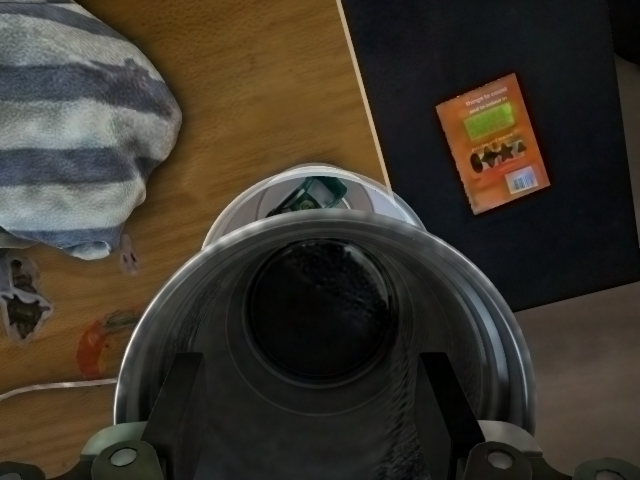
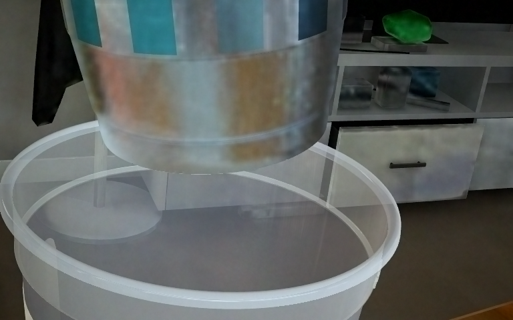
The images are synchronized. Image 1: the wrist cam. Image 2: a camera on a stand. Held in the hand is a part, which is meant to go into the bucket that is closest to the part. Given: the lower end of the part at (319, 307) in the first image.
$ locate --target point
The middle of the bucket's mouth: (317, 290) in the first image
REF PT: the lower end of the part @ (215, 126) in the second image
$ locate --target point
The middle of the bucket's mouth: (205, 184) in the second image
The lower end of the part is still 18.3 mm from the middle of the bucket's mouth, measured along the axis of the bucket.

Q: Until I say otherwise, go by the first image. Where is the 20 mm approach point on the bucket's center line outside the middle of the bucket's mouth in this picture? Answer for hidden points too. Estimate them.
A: (317, 305)
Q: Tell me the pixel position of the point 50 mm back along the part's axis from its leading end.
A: (322, 335)
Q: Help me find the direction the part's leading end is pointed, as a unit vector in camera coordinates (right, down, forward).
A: [-0.02, -0.09, 1.00]
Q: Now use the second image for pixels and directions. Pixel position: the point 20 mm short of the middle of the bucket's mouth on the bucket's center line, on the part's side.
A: (211, 121)
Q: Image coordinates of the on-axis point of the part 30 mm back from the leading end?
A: (206, 23)
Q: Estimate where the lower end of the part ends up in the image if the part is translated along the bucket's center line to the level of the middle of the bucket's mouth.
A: (209, 183)
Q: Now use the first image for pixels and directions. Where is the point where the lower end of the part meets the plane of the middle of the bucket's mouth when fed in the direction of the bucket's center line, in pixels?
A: (318, 293)
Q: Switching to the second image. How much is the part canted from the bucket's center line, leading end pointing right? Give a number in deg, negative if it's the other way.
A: 10
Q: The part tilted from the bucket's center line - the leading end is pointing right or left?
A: right
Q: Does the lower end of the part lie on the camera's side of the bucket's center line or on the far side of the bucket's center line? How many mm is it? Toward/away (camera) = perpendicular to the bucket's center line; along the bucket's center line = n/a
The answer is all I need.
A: far side, 1 mm
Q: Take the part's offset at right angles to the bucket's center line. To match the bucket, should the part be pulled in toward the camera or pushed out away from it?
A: Pulled in
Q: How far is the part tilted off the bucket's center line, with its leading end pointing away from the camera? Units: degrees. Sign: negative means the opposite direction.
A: 1
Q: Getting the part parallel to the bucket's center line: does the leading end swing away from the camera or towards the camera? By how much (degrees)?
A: towards, 1°
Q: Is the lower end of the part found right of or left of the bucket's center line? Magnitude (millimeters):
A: right, 1 mm
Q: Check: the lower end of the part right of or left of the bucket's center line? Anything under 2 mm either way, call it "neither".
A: neither
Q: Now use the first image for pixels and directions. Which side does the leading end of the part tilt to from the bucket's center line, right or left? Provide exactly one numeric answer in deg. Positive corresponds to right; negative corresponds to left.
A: -1
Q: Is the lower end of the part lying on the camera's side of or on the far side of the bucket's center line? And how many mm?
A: far side, 1 mm
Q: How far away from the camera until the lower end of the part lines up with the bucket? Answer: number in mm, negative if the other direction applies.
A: -1
